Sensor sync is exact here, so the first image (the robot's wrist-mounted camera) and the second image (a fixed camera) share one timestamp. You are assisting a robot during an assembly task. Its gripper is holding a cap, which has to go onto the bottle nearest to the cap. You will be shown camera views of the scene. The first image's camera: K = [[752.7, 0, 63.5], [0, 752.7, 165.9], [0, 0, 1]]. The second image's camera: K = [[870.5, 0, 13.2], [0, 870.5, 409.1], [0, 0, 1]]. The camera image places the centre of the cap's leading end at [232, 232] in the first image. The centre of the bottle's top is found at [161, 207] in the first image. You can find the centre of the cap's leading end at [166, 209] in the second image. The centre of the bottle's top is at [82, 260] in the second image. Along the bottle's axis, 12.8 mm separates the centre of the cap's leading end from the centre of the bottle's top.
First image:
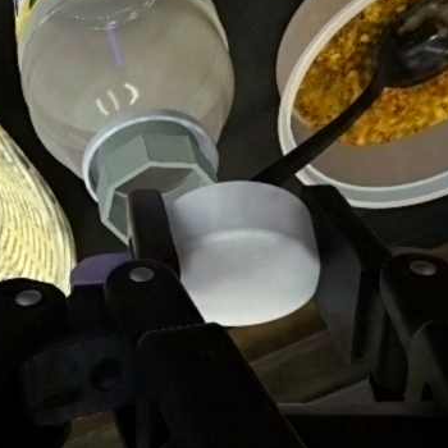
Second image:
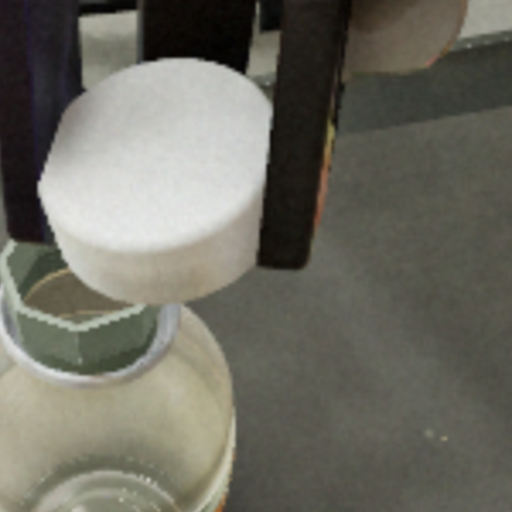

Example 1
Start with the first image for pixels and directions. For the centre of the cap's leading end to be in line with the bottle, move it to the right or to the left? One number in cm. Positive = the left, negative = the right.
+1.32

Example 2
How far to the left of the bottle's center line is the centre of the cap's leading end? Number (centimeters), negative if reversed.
-1.32

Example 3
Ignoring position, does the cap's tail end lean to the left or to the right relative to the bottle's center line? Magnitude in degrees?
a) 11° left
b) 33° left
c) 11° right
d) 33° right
a

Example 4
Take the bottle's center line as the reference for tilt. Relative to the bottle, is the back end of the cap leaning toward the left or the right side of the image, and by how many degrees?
Toward the left side, 11 degrees

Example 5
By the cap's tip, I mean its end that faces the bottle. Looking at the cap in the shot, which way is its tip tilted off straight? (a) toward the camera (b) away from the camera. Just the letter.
a
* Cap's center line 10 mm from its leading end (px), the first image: [236, 269]
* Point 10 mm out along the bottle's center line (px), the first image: [170, 237]
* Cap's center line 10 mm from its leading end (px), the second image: [156, 166]
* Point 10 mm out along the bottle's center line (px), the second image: [79, 220]
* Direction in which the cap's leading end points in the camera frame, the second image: [0.29, 0.41, 0.86]
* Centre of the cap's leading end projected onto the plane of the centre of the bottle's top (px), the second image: [162, 262]
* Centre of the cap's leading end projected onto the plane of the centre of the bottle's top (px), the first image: [217, 193]

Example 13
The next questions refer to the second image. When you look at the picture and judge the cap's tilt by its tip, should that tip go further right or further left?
The tip should go further left.

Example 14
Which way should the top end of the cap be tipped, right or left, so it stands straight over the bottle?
It should be tipped right.

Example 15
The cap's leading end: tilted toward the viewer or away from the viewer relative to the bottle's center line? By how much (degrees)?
Away, 4°

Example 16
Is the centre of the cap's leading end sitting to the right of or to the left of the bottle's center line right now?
Right
